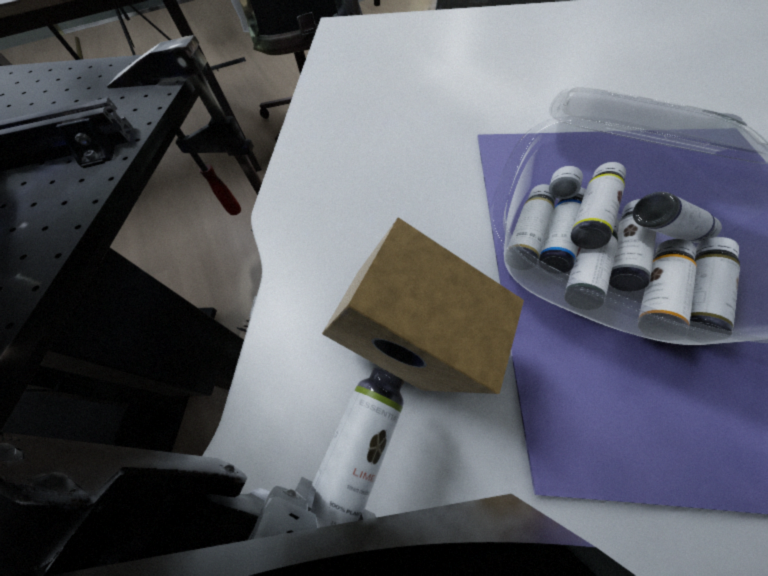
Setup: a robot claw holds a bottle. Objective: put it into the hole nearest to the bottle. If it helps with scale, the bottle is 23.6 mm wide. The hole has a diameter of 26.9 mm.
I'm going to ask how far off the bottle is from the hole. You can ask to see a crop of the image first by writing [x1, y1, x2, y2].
[210, 266, 520, 576]
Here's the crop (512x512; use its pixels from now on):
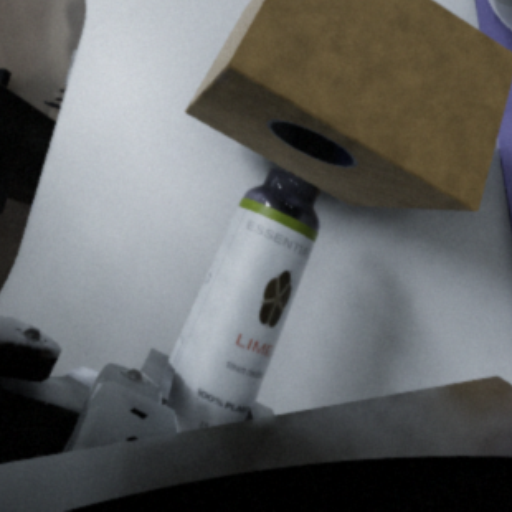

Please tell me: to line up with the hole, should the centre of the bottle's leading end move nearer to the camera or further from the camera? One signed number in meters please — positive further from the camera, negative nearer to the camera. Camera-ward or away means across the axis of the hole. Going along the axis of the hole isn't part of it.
-0.0021
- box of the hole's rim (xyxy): [270, 121, 353, 166]
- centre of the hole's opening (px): x=311, y=144
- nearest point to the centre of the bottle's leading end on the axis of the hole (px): x=295, y=179
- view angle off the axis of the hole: 75°
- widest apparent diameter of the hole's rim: 91 px
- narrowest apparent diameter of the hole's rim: 23 px

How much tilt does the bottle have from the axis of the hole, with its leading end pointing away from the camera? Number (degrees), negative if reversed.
-1
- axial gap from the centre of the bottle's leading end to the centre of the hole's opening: 0.0112 m

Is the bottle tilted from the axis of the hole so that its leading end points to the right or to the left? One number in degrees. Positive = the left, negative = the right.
1
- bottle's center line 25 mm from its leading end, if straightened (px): x=256, y=266
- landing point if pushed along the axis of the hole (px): x=309, y=146
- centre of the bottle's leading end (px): x=294, y=180
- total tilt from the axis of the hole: 2°
